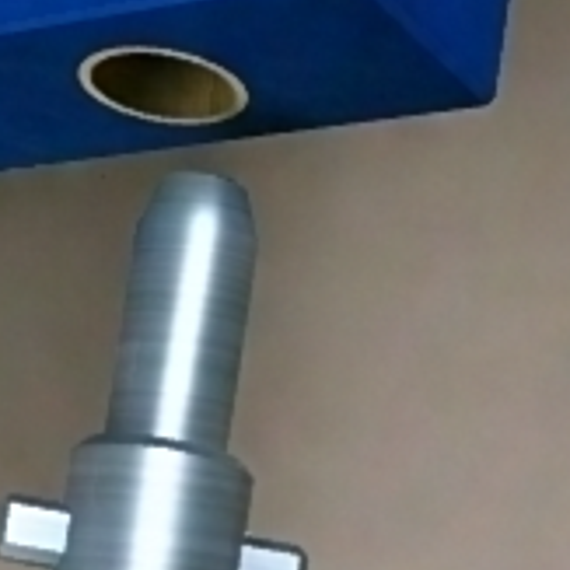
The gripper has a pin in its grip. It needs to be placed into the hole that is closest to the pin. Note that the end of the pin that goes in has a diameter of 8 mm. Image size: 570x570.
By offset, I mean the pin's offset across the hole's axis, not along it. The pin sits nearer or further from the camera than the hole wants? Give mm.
Further, 1 mm.

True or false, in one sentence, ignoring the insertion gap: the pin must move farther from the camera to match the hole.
False, it must not move farther from the camera.

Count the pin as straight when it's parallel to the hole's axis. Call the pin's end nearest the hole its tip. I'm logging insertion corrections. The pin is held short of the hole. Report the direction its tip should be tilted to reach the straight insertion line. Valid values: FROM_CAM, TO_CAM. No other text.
FROM_CAM

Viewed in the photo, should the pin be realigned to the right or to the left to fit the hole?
Left

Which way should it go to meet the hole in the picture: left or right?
Left
